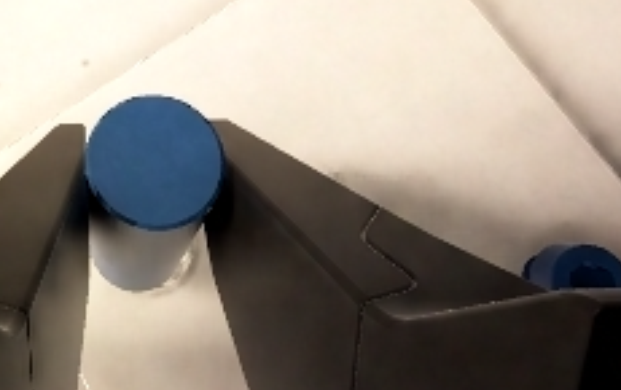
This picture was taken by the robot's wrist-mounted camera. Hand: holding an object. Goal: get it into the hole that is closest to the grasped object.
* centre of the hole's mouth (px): (149, 242)
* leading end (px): (135, 243)
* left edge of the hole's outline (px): (105, 242)
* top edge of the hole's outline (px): (148, 198)
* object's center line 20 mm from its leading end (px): (142, 216)
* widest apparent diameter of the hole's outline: 91 px
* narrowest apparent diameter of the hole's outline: 86 px
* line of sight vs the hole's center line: 2°
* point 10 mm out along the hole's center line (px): (149, 244)

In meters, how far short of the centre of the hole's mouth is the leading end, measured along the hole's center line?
Unclear from nearly end-on: about 0.0170 to 0.0340 m. A side view would settle it.
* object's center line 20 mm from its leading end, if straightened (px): (134, 248)
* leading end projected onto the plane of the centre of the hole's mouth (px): (137, 239)
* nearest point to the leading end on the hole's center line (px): (149, 247)

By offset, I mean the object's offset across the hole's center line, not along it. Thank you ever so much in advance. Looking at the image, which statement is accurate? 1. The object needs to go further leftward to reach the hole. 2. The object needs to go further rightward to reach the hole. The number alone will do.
2

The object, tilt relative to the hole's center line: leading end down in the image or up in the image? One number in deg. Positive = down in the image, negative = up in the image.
13

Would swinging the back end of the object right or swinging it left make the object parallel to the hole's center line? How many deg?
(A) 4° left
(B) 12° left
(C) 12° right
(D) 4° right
A

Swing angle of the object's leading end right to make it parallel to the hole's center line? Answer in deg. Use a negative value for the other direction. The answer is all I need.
4
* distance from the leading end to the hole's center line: 0.0024 m
